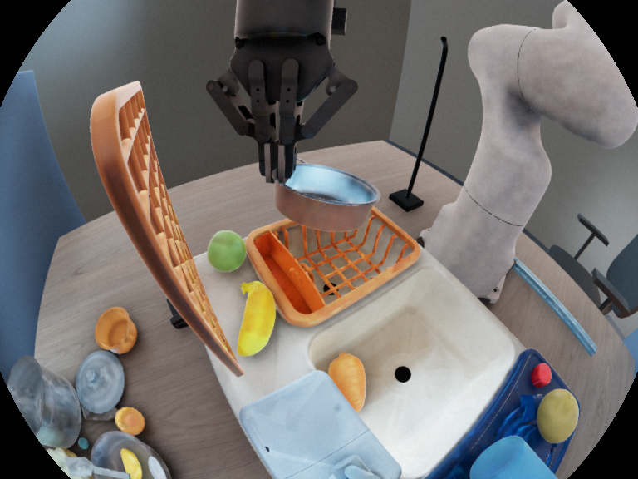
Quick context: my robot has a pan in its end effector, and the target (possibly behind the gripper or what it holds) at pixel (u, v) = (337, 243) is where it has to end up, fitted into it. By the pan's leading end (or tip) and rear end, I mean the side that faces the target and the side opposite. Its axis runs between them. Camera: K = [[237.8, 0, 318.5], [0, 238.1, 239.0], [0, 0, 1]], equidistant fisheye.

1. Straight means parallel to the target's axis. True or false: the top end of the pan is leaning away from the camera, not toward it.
True
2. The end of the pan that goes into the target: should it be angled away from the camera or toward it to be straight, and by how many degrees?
Away from the camera, 12°
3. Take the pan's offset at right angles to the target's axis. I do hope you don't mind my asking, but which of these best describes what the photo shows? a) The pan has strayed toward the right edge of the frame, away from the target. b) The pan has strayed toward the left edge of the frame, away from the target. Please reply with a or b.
b
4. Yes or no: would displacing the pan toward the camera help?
Yes
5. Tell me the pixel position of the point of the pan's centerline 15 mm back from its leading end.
[323, 194]
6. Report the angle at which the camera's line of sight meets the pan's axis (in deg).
66
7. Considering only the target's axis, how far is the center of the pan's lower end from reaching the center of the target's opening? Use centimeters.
2.92 cm
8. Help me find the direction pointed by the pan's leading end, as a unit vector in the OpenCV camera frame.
[-0.20, 0.83, 0.52]
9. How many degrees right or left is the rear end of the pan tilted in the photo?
7° right.
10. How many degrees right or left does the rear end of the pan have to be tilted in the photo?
7° left.
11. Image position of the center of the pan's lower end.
[320, 208]
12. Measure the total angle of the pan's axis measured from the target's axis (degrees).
14
